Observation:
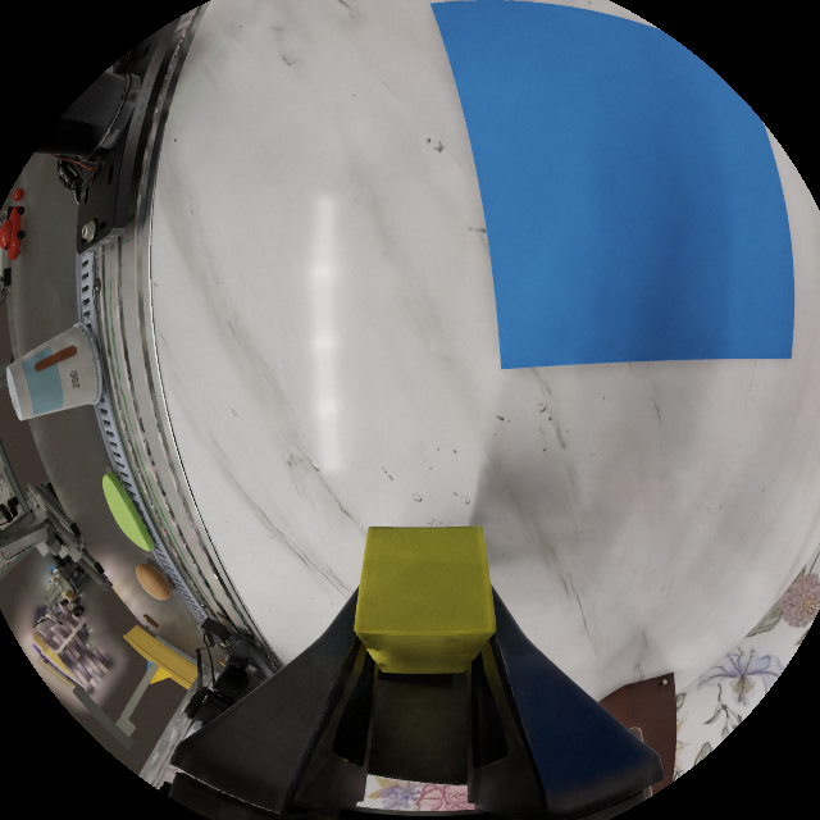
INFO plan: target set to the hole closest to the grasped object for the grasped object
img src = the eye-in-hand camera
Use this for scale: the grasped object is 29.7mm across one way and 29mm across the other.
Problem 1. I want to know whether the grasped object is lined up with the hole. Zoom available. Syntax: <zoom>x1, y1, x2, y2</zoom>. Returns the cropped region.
<zoom>220, 420, 550, 750</zoom>
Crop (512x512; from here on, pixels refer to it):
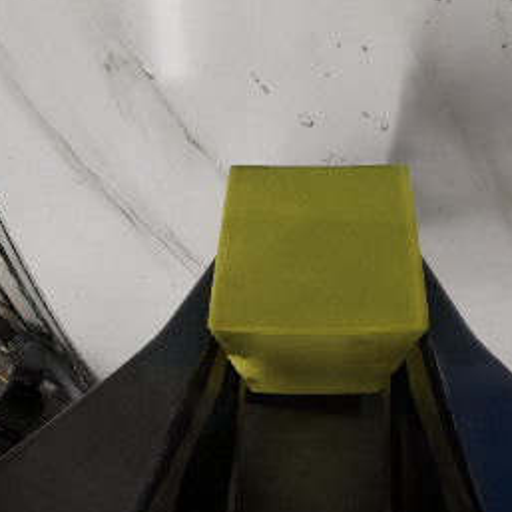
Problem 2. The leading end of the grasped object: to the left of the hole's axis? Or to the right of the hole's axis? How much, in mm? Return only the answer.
right, 3 mm
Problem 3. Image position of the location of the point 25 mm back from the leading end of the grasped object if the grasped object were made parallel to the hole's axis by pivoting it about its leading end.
[316, 287]
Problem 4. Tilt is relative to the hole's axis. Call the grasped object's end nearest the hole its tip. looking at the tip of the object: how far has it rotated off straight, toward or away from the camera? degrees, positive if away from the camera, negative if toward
+12°
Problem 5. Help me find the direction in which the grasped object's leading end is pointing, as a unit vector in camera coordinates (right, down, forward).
[0.03, 0.84, 0.55]
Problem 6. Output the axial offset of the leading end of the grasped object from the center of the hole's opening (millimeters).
10 mm
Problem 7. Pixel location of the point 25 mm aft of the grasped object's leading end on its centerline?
[317, 309]
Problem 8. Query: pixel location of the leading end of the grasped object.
[316, 340]
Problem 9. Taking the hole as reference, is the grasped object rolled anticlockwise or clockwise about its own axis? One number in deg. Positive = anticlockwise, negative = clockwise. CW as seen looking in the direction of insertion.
7
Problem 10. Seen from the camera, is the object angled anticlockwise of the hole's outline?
Yes
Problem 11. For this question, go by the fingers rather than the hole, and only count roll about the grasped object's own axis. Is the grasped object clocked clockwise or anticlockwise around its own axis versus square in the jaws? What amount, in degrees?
anticlockwise, 1 deg
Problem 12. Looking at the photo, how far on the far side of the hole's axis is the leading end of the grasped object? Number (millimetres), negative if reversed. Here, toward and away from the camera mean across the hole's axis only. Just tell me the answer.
0
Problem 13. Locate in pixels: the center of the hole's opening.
[304, 356]
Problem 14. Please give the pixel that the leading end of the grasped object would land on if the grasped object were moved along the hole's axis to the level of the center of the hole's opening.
[316, 356]
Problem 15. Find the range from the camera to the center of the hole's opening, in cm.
13.7 cm
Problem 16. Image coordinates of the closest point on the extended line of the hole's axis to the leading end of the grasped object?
[304, 340]
